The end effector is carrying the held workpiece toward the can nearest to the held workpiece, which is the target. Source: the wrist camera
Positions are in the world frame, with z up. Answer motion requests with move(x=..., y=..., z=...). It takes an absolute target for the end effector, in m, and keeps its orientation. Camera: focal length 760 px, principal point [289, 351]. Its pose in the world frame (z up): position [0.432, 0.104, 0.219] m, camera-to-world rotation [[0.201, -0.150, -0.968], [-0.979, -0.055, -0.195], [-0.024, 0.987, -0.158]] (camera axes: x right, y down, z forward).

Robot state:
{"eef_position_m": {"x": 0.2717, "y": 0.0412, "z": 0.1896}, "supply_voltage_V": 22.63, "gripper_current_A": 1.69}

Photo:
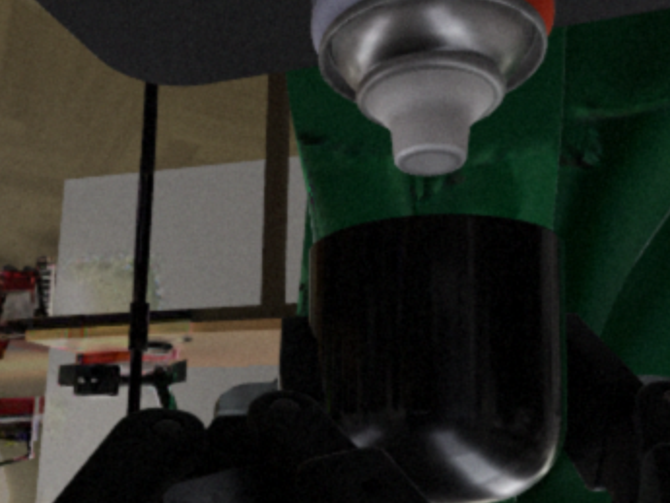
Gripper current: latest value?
1.69 A

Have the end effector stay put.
move(x=0.2717, y=0.0412, z=0.1896)
